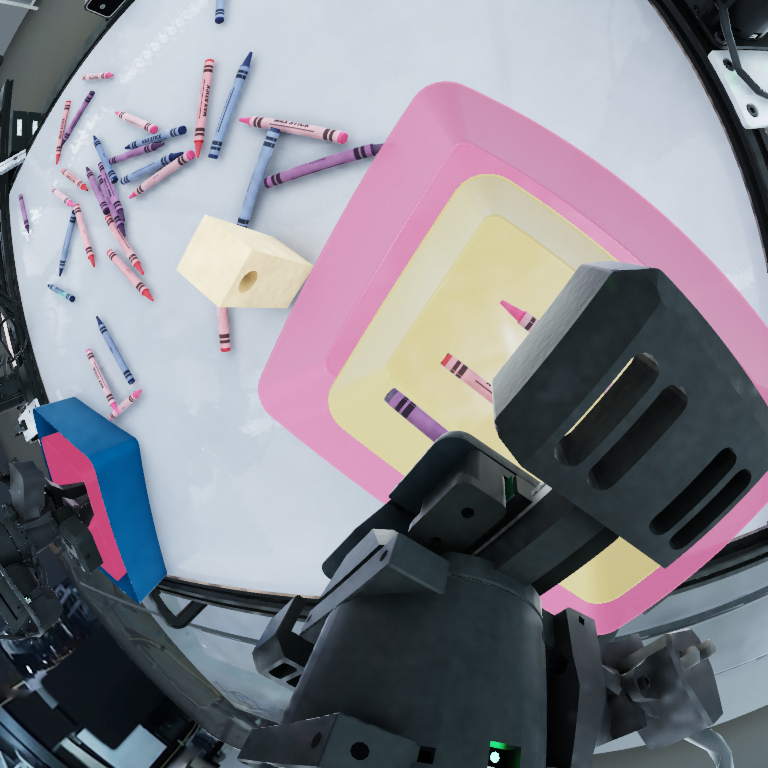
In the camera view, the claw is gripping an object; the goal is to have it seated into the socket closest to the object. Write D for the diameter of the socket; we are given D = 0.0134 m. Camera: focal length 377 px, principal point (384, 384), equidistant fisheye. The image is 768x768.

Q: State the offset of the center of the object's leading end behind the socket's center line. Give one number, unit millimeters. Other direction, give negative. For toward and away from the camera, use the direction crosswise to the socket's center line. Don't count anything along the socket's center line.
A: 3

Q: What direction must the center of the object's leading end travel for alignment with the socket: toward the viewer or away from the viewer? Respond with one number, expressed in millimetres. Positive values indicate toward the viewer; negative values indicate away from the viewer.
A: 3
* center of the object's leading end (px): (388, 393)
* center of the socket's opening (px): (248, 281)
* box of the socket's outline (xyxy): [238, 270, 257, 292]
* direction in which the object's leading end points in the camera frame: [-0.76, -0.63, 0.16]
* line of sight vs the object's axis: 82 degrees
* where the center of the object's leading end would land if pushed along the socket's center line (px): (250, 283)
